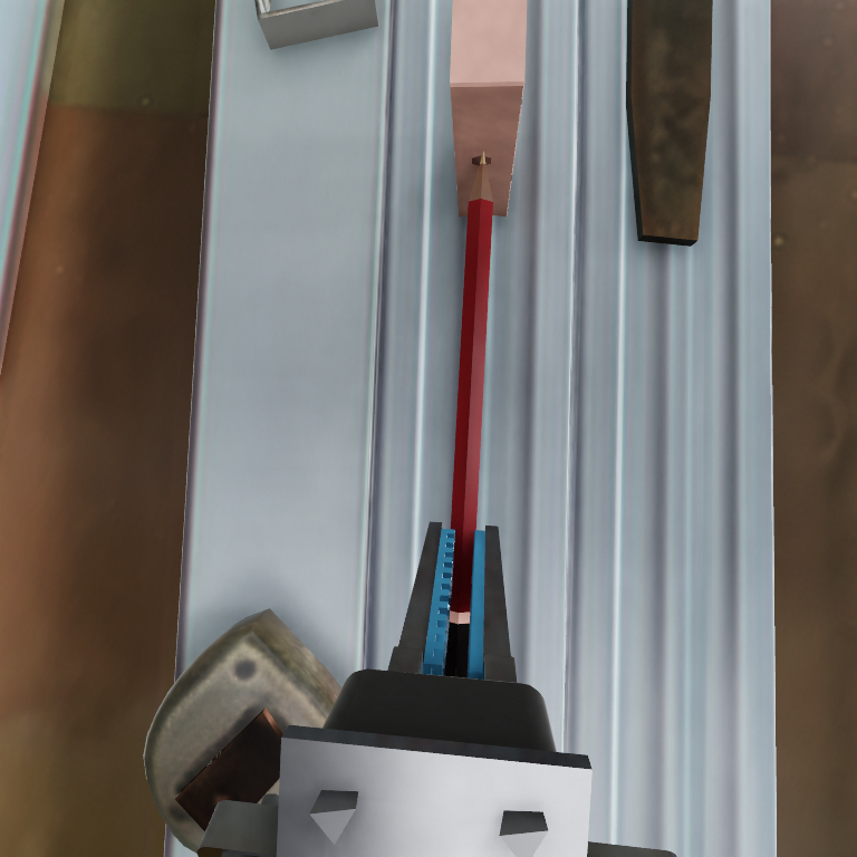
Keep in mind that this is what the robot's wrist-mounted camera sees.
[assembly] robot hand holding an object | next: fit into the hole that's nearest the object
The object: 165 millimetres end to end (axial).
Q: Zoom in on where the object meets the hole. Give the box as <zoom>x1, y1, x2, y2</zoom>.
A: <zoom>420, 90, 570, 240</zoom>
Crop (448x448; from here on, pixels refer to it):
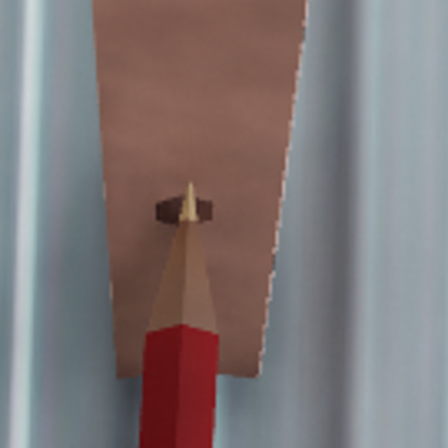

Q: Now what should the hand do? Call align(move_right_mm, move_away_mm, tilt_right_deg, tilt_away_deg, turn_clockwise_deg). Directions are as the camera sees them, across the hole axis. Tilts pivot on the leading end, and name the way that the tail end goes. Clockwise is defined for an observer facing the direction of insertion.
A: align(-0.5, 7.3, 1, 1, 0)
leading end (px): (190, 184)
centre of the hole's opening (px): (183, 211)
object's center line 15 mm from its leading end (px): (182, 333)
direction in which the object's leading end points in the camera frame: [0.06, -1.00, 0.06]
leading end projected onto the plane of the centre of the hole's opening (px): (190, 172)
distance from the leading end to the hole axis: 7 mm
